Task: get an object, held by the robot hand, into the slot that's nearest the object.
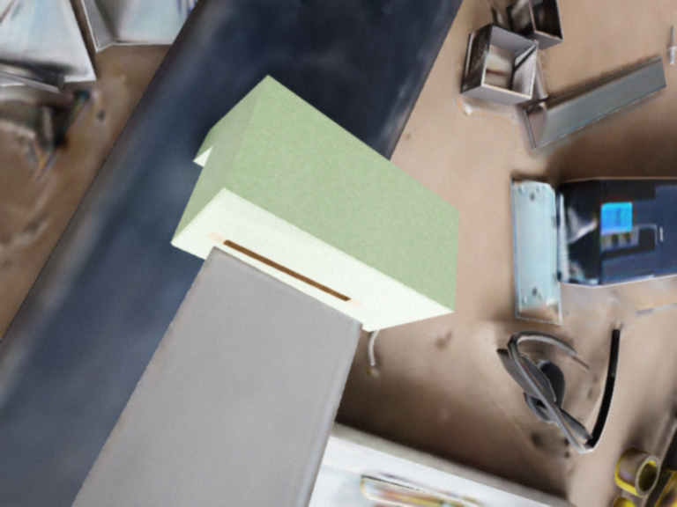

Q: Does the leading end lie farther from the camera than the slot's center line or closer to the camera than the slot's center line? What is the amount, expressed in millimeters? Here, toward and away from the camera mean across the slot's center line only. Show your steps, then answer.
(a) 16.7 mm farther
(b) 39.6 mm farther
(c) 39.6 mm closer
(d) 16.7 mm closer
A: Leading end at [291, 284], slot at [291, 273]
Gap along the axis ≈ 10.4 mm
Pushed straight in, it lands at [301, 247]
Its miss has a component of 27.6 px closer to the camera
Scale that way ≈ 1.65 px/mm
Offset = 27.6 / 1.65 = 16.7 mm
So: d

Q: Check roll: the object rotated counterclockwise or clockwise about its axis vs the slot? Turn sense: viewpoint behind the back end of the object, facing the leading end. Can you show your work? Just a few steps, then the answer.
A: Across its leading end, its midline runs from [212, 246] to [363, 318]
Matched to the slot, that would run from [217, 240] to [354, 321]
So it's rolled about 11° counterclockwise
So: counterclockwise
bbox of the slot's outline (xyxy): [221, 239, 352, 301]
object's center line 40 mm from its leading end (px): [220, 463]
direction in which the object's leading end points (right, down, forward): [0.29, -0.83, 0.48]
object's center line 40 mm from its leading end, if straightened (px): [243, 470]
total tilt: 7°
